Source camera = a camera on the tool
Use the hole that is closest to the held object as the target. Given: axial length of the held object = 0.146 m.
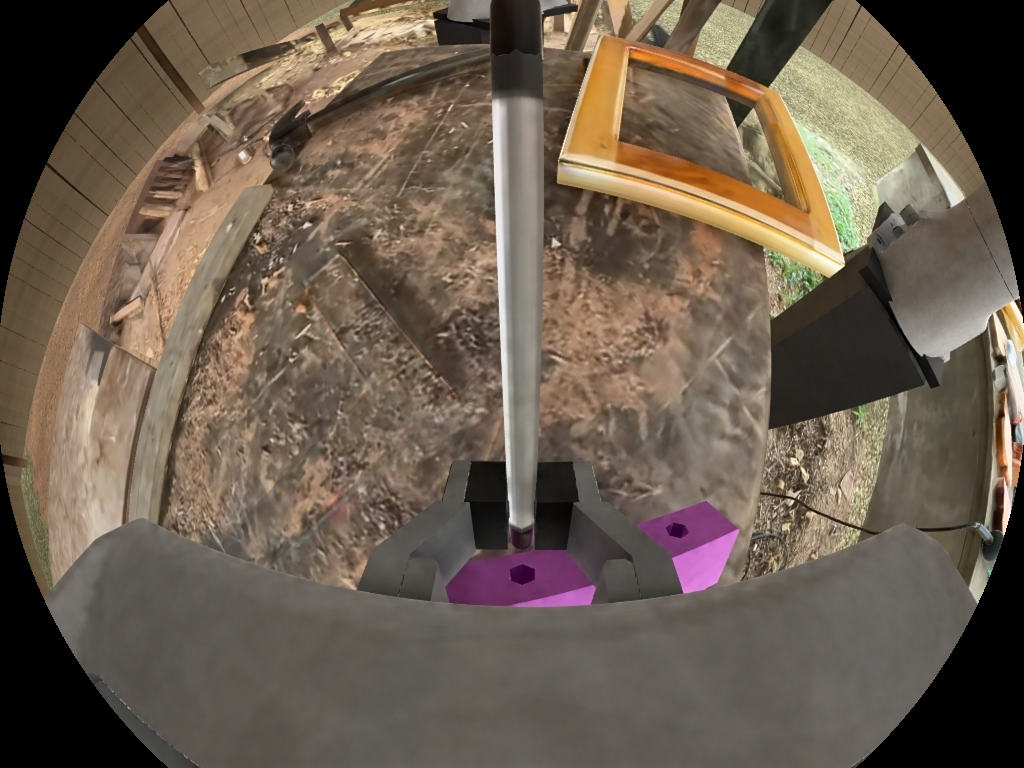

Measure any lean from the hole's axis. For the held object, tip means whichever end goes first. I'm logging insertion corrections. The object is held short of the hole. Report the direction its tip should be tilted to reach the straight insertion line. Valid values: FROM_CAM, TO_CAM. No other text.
TO_CAM
